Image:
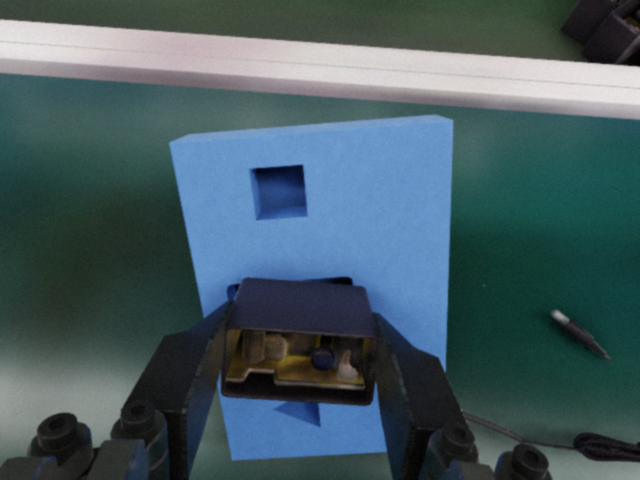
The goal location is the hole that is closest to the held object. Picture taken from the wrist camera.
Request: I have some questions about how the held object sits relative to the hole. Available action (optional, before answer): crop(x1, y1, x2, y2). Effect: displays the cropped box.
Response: crop(180, 190, 420, 430)
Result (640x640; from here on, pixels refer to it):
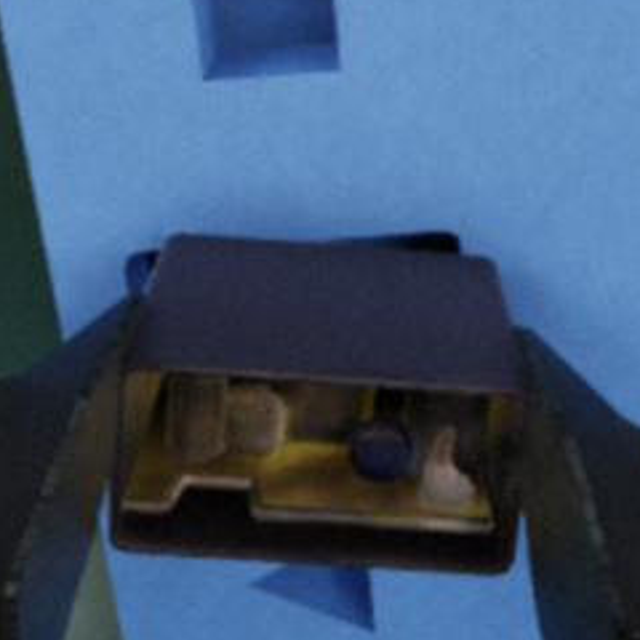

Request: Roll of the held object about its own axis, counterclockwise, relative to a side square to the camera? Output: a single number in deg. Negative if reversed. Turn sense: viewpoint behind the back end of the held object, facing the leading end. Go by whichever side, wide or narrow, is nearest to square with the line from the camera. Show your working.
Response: Across its leading end, its midline runs from (161, 308) to (488, 332)
Square to the camera, that would run from (161, 314) to (489, 326)
So it's rolled about 2° clockwise
Answer: -2

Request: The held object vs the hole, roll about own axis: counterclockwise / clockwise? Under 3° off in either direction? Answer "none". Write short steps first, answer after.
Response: Across its leading end, its midline runs from (161, 308) to (488, 332)
Matched to the hole, that would run from (162, 333) to (489, 307)
So it's rolled about 10° clockwise
Answer: clockwise

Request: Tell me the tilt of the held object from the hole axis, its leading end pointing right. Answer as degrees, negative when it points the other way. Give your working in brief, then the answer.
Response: Leading end at (325, 320)
30 mm back along its center line: (321, 428)
If it were straight, that would be at (315, 440)
The difference has a component of 4.2 px right
At about 7.93 px/mm, that's 4.2 / 7.93 = 0.5 mm
Its back end leans asin(0.5 / 30) = 1° that way, so its leading end points left
Answer: -1

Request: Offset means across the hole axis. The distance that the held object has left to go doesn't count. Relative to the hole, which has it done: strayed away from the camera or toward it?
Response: toward

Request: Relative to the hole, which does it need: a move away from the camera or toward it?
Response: away

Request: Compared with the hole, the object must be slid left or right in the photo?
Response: Left

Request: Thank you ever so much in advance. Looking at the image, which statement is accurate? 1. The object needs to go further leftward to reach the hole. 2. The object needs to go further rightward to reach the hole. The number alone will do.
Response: 1

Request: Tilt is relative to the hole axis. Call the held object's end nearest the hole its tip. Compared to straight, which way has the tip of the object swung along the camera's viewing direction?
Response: Away from the camera

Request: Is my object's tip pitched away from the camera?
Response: Yes.

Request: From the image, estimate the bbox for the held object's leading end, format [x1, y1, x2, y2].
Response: [158, 227, 499, 408]

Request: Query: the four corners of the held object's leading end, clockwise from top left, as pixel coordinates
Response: (164, 227), (499, 253), (478, 408), (158, 386)

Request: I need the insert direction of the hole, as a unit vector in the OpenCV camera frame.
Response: [0.00, -0.35, 0.94]

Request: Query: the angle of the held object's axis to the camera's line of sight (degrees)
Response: 26°

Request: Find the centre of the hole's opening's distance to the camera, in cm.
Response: 17.8 cm

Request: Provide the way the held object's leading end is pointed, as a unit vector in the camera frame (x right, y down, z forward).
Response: [-0.02, -0.29, 0.96]

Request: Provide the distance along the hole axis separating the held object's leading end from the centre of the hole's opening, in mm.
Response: 2.7 mm

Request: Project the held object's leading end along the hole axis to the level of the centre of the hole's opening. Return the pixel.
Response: (326, 311)
